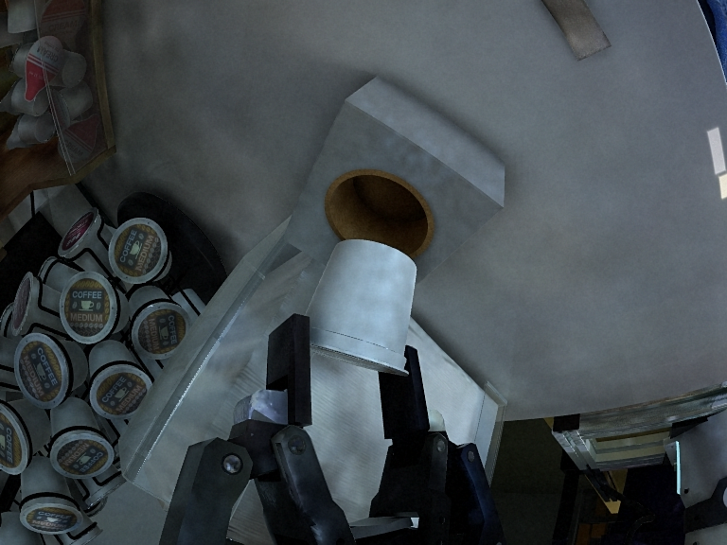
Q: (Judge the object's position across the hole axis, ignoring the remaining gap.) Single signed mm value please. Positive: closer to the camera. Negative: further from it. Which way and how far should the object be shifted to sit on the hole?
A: 13.9

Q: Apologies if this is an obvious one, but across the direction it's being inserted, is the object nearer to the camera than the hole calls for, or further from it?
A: further

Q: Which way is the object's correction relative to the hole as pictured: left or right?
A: Left

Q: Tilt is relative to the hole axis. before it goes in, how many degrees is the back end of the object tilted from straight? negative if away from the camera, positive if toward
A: -20°

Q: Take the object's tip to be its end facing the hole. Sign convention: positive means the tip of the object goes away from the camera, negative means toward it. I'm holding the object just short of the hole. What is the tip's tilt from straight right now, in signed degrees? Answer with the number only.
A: -20

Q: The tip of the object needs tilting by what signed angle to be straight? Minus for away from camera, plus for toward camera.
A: -20°

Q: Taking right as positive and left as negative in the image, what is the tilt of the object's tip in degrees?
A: -9°

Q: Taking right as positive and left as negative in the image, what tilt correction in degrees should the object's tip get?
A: 9°

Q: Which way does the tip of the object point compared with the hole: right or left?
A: Left
